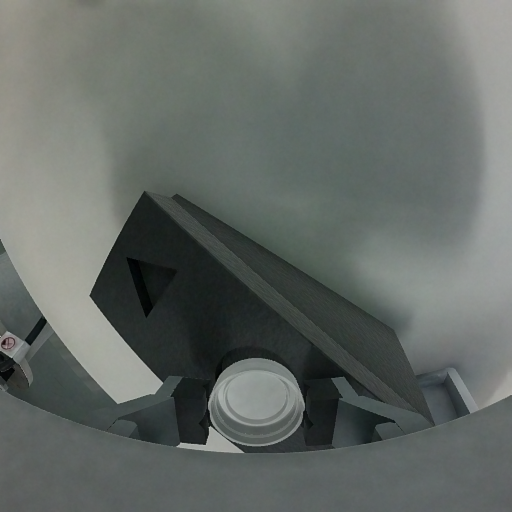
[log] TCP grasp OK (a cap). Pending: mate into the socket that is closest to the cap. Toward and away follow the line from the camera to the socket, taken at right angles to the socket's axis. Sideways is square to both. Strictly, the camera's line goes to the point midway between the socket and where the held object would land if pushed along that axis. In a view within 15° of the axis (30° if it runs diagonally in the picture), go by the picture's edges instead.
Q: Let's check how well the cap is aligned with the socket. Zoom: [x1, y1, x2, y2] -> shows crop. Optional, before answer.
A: [190, 310, 340, 460]
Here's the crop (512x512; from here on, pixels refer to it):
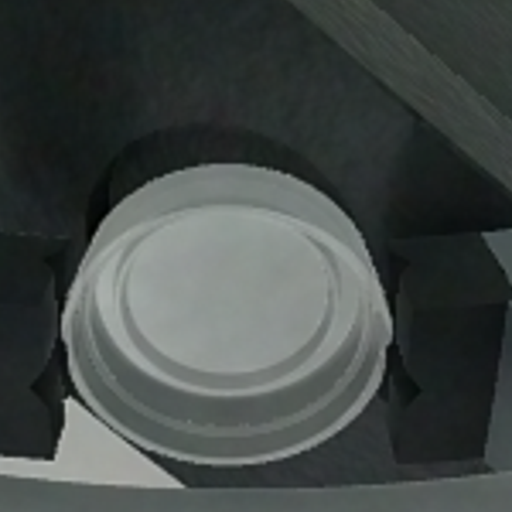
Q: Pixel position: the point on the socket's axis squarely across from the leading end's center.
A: [208, 272]
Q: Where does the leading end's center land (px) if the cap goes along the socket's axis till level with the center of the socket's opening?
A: [237, 269]
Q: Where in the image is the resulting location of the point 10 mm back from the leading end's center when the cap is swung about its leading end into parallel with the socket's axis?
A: [200, 340]
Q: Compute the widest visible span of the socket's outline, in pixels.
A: 286 px
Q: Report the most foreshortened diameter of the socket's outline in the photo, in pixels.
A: 230 px
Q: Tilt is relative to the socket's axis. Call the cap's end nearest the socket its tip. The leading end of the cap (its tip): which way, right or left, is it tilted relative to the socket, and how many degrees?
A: Left, 12°
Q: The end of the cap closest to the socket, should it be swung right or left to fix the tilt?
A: It should be swung right.
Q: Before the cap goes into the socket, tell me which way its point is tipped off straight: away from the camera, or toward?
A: Away
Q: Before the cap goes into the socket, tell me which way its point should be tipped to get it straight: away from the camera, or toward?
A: Toward
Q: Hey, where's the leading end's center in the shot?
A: [227, 289]
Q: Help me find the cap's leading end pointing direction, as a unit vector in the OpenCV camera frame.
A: [0.01, 0.00, 1.00]
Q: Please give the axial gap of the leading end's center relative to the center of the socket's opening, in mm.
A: 4.3 mm
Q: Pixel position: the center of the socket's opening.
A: [219, 253]
